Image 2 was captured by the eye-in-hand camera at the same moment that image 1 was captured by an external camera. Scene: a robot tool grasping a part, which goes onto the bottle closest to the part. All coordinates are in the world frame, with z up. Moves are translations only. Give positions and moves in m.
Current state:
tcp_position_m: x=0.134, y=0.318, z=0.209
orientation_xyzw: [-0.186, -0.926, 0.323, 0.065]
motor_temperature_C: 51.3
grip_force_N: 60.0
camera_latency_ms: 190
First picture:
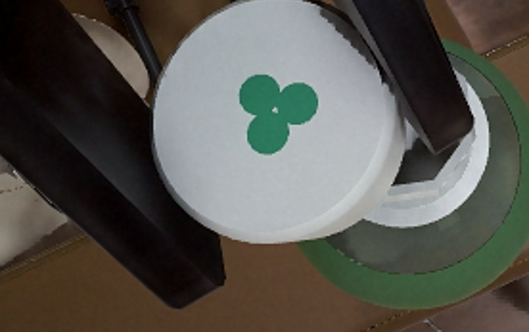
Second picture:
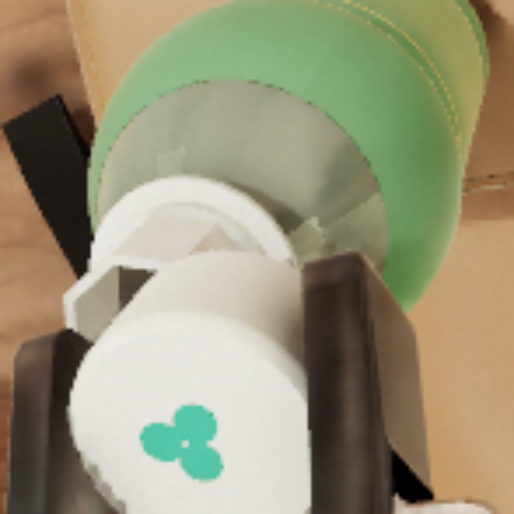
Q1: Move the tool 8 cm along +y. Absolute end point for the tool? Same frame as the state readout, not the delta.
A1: x=0.134, y=0.398, z=0.209
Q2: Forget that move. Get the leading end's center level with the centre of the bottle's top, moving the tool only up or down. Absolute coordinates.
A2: x=0.134, y=0.318, z=0.204
